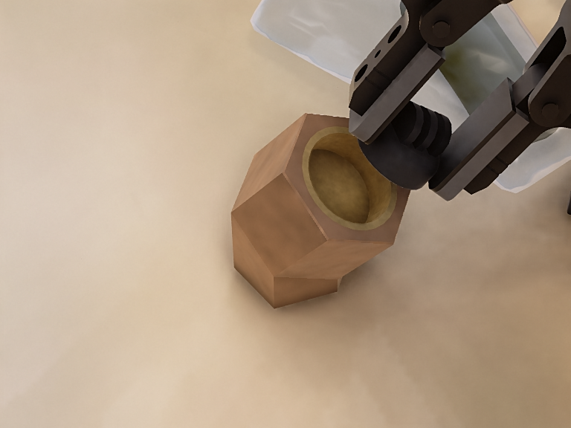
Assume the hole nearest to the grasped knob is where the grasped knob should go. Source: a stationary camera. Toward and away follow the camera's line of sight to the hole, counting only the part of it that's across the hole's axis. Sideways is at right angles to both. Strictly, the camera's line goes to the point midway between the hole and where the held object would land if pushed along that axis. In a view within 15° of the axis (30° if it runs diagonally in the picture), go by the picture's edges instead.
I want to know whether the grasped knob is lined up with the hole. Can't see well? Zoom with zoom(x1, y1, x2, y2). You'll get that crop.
zoom(260, 50, 480, 270)
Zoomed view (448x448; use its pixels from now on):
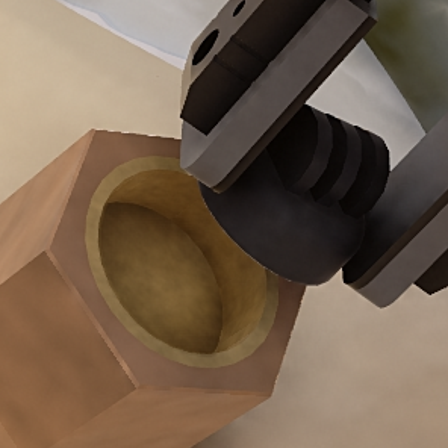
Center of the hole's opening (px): (183, 260)
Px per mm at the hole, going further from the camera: 4.8
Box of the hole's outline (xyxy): [98, 169, 266, 353]
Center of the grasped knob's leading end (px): (263, 221)
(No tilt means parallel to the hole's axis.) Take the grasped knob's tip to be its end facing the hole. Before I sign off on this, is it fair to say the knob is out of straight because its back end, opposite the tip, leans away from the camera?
Yes
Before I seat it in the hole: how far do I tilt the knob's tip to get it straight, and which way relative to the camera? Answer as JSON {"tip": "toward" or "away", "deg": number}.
{"tip": "away", "deg": 22}
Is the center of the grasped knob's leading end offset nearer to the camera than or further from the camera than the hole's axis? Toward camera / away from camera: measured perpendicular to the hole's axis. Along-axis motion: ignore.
Further
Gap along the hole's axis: 0.0090 m
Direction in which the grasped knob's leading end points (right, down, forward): [-0.59, 0.65, 0.48]
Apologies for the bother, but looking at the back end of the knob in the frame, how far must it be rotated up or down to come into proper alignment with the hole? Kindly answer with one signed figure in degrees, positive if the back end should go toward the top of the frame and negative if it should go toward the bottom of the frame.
-10°
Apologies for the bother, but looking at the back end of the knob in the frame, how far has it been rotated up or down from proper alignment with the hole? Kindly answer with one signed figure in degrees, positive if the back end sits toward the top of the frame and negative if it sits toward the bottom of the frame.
+10°
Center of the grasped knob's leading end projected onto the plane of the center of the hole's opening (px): (230, 245)
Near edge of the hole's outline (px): (121, 305)
